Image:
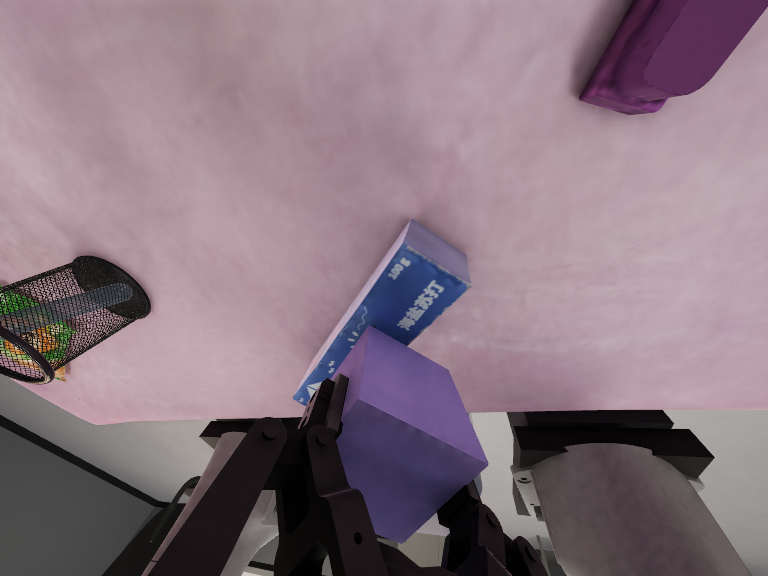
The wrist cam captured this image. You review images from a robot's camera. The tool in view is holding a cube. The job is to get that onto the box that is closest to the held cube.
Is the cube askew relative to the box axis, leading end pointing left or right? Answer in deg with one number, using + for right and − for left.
-6

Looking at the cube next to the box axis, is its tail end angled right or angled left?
Right

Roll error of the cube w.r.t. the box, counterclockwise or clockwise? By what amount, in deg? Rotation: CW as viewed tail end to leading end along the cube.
Clockwise, 1°

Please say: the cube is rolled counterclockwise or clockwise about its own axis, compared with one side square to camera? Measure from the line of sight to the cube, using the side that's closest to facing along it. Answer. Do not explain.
Clockwise

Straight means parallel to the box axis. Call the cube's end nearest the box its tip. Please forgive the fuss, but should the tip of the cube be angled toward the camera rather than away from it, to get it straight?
Yes

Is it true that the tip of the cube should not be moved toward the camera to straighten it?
No
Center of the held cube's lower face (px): (383, 381)
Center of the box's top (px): (356, 359)
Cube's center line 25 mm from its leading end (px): (383, 407)
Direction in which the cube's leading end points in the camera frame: [-0.01, -0.30, 0.95]
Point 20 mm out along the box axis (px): (350, 380)
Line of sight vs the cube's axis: 39°
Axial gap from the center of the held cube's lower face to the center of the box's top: 16.2 mm
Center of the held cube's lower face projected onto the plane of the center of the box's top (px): (386, 364)
